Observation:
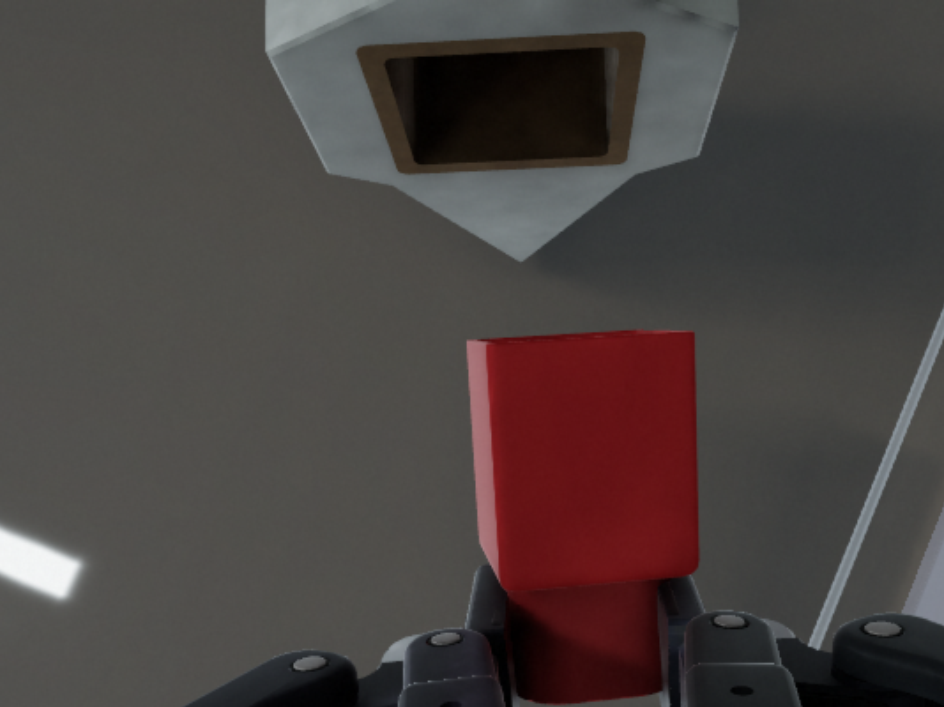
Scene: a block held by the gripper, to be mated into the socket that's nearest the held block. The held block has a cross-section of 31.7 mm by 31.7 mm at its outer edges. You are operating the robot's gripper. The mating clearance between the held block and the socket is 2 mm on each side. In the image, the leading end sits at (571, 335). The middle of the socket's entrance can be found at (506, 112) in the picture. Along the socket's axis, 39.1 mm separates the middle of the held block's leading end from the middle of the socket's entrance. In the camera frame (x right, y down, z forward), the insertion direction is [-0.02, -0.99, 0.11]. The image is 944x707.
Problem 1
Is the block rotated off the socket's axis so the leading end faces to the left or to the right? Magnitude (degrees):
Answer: 1° left
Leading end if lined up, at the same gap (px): (512, 339)
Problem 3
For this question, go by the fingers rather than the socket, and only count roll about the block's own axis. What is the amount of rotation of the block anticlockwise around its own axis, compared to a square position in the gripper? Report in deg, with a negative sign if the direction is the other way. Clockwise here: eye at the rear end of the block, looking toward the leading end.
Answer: -10
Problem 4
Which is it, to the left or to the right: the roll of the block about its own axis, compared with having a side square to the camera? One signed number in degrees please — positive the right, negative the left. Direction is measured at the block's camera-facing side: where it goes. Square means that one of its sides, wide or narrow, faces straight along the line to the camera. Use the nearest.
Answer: 11
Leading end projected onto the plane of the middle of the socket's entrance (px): (564, 107)
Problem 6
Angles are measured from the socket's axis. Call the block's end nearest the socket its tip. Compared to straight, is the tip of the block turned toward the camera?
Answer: Yes
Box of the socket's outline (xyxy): [382, 46, 620, 165]
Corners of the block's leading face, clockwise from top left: (465, 339), (640, 329), (697, 330), (486, 343)
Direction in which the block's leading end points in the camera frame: [-0.06, -0.98, -0.19]
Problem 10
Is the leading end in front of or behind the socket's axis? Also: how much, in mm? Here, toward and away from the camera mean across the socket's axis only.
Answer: 1 mm in front
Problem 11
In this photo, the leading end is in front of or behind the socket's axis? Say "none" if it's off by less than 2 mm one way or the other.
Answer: none
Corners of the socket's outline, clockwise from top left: (382, 58), (620, 46), (607, 156), (415, 165)
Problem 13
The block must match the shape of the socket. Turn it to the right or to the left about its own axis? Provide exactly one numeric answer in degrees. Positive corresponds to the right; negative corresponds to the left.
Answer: -10
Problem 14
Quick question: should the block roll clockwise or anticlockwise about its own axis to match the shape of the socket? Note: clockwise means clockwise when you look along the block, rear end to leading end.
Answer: Anticlockwise
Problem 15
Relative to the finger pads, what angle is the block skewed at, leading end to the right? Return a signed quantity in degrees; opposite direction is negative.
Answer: 1
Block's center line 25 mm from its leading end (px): (578, 487)
